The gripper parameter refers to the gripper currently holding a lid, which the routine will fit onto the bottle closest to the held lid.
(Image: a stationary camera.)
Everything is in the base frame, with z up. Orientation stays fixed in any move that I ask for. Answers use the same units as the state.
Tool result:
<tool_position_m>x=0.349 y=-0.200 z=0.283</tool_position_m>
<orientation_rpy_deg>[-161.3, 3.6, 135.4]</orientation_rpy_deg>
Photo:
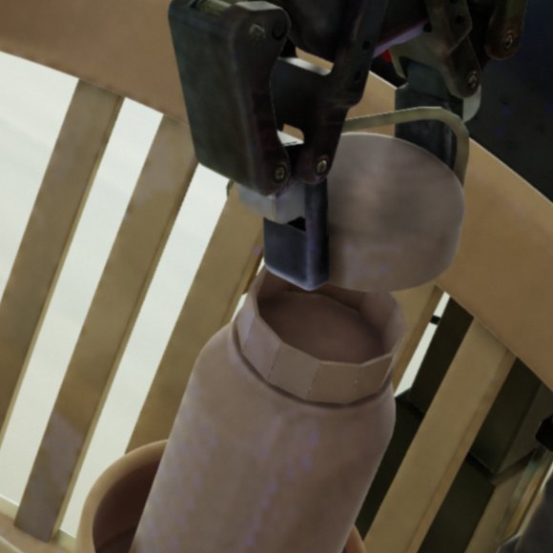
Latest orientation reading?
[-161.3, 3.6, 135.4]
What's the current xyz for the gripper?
x=0.349 y=-0.200 z=0.283
